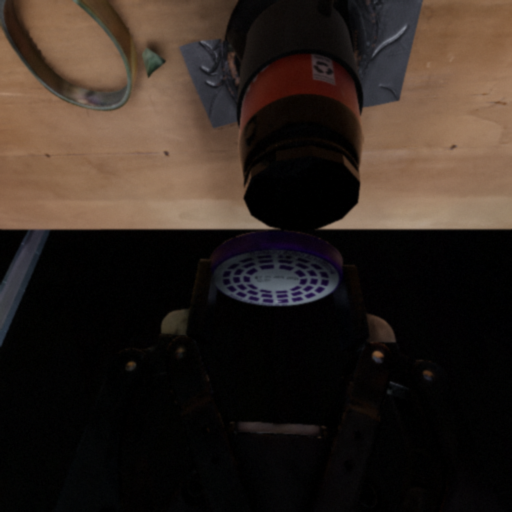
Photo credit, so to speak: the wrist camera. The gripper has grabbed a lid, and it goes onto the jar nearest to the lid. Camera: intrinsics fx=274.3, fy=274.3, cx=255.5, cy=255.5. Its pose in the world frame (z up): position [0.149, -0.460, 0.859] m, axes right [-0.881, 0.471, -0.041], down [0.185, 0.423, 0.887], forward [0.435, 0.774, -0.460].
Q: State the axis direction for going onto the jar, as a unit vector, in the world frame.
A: [0.00, 0.00, -1.00]
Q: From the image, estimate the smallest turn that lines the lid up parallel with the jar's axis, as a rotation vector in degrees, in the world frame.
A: [-3, 2, 0]
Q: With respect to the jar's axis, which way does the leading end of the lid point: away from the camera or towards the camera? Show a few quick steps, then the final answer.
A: If it were straight, the lid would be seen about 65° from end-on
It's seen about 62° from end-on
Its tail end leans 65 - 62 = 3° towards the camera, so its leading end points away from the camera
Final answer: Away
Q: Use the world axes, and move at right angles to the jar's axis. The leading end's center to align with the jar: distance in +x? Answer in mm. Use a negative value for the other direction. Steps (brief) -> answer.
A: Move right ≈ 13.8 mm, along [-0.93, 0.37, 0.00]
Move away from the camera ≈ -11.8 mm, along [0.37, 0.93, 0.00]
x: 13.8 × -0.93 + -11.8 × 0.37 = -17.2 mm
Final answer: -17.2
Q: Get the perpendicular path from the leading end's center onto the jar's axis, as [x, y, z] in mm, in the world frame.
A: [-17.2, -5.9, 0.0]
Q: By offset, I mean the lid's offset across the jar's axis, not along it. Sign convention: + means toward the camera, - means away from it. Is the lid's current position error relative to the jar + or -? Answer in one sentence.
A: The error is -.
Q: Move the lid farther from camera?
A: No
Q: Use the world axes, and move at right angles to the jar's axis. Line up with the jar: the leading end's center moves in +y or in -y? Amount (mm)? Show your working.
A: Move right ≈ 13.8 mm, along [-0.93, 0.37, 0.00]
Move away from the camera ≈ -11.8 mm, along [0.37, 0.93, 0.00]
y: 13.8 × 0.37 + -11.8 × 0.93 = -5.9 mm
Final answer: 5.9 mm -y
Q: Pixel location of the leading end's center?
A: (275, 268)
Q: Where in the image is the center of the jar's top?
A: (300, 200)
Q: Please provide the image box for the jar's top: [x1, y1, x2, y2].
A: [243, 155, 359, 231]
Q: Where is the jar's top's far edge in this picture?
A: (298, 231)
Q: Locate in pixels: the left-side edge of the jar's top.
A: (244, 202)
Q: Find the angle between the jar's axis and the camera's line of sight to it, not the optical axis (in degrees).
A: 51
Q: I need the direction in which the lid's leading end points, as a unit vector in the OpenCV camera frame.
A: [0.04, -0.86, 0.51]
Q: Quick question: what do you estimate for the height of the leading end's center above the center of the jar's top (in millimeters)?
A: 33.8
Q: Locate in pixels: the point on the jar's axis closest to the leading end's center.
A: (302, 257)
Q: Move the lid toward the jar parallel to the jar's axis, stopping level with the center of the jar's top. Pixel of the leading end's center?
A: (275, 214)
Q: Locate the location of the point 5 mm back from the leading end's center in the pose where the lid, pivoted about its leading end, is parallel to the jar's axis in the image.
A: (275, 277)
